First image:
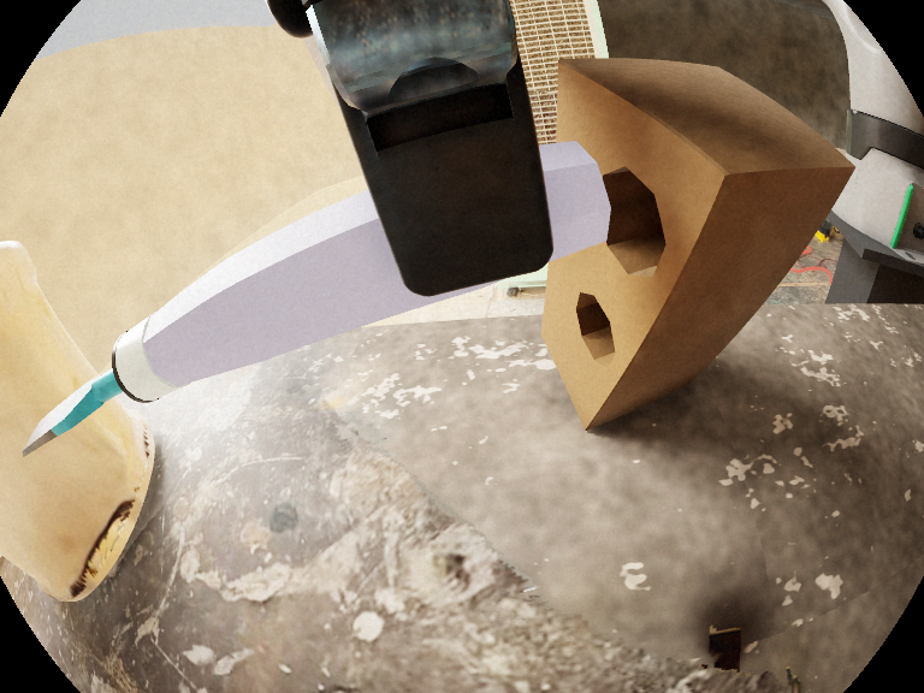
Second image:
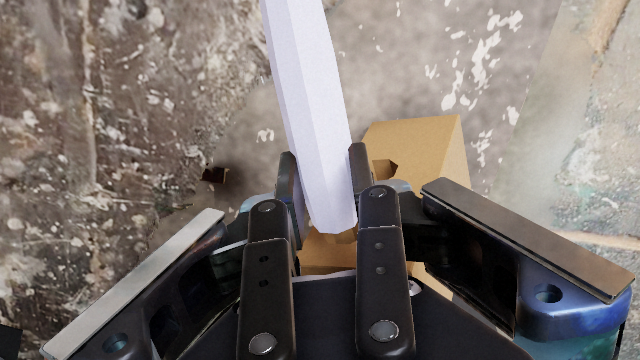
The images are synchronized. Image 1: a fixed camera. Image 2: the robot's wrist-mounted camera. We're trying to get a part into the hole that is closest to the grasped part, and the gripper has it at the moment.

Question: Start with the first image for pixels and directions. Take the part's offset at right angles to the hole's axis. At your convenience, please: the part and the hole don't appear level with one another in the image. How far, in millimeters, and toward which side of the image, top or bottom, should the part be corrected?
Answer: Toward the bottom, 8 mm
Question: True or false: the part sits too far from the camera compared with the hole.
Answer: False
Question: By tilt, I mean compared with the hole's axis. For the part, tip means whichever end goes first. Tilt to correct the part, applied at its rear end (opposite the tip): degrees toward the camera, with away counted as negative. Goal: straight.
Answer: 6°
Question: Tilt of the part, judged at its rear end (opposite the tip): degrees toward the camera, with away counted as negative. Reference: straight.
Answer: -6°
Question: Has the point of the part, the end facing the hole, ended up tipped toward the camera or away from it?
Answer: Toward the camera
